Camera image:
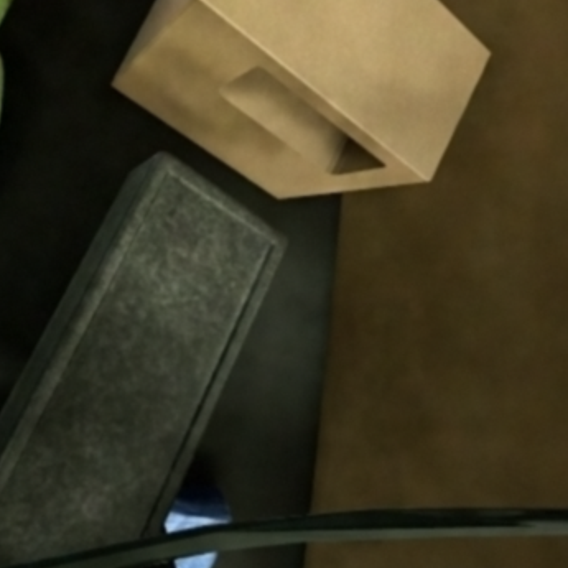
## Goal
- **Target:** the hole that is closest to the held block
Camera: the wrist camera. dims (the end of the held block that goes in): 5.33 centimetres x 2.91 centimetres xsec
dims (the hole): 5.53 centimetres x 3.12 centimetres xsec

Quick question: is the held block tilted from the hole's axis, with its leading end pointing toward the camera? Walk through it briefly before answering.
If it were straight, the held block would be seen about 76° from end-on
It's seen about 67° from end-on
Its rear end leans 76 - 67 = 9° toward the camera, so its leading end points away from the camera
Answer: no
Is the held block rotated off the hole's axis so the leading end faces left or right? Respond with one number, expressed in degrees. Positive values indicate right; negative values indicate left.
-1
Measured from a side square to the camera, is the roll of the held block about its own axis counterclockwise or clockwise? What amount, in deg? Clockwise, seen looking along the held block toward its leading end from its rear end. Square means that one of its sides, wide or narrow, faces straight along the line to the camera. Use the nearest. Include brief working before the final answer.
Across its leading end, its midline runs from (146, 158) to (267, 241)
Square to the camera, that would run from (140, 168) to (278, 236)
So it's rolled about 20° clockwise
Answer: 20° clockwise
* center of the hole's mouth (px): (299, 128)
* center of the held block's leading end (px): (210, 202)
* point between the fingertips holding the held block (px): (55, 504)
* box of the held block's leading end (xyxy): [131, 146, 291, 245]
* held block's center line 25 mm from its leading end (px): (178, 266)
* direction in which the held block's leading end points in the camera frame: [0.42, -0.88, 0.23]
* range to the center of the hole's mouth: 19.6 cm
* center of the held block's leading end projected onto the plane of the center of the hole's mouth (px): (256, 112)
